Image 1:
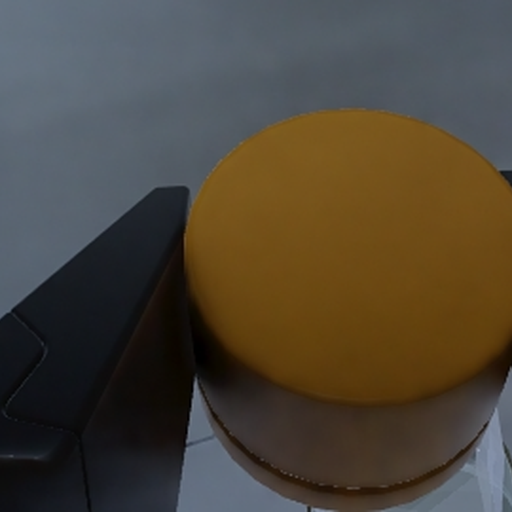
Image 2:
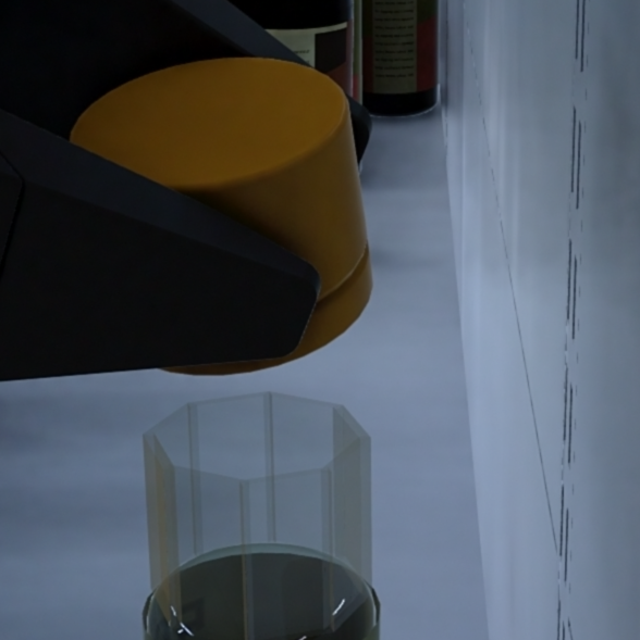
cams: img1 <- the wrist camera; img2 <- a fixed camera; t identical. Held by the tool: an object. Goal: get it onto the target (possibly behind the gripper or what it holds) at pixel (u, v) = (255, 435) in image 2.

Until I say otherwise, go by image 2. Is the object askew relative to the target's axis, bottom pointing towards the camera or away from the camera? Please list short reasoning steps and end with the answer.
If it were straight, the object would be seen about 70° from end-on
It's seen about 58° from end-on
Its top leans 70 - 58 = 12° towards the camera, so its bottom points away from the camera
Answer: away
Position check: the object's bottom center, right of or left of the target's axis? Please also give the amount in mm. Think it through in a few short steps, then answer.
Bottom at (238,299), target at (255,435)
Gap along the axis ≈ 17.3 mm
Pushed straight on, it lands at (242,427)
Its miss has a component of 12.2 px left
Scale that way ≈ 7.97 px/mm
Offset = 12.2 / 7.97 = 1.5 mm
Answer: left, 1.5 mm
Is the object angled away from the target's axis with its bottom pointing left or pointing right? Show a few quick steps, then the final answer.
Bottom at (238,299)
20 mm back along its center line: (212,157)
If it were straight, that would be at (233,143)
The difference has a component of 20.6 px left
At about 8.46 px/mm, that's 20.6 / 8.46 = 2.4 mm
Its top leans asin(2.4 / 20) = 7° that way, so its bottom points right
Answer: right
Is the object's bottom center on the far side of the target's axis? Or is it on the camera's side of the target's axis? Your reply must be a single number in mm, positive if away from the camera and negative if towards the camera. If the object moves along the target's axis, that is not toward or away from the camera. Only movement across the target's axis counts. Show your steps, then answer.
Image 2: bottom at (238,299), target at (255,435)
Image 1: bottom at (344,361), target at (384,411)
Let g be the gap along the axis, d the offset away from image 2's camera, and s the offset to the right in image 2
s ≈ -1.5 mm
In image 2 it looks 16.9 mm out along the axis: 0.91 g + 0.41 d = 16.9
In image 1 it looks -2.5 mm across the axis (right is positive): -1.0 d - 0.08 s = -2.5
Solving: g = 17.4 mm, d = 2.6 mm
Answer: 2.6
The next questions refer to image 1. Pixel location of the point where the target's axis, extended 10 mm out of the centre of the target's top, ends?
(371,373)
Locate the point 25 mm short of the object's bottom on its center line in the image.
(358,239)
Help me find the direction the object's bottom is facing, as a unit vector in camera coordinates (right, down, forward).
[0.04, 0.67, 0.74]
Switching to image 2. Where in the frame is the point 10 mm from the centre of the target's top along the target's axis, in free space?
(252,362)
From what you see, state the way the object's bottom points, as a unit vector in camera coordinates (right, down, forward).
[0.10, 0.84, 0.54]
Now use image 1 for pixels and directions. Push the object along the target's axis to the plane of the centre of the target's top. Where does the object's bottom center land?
(369,429)
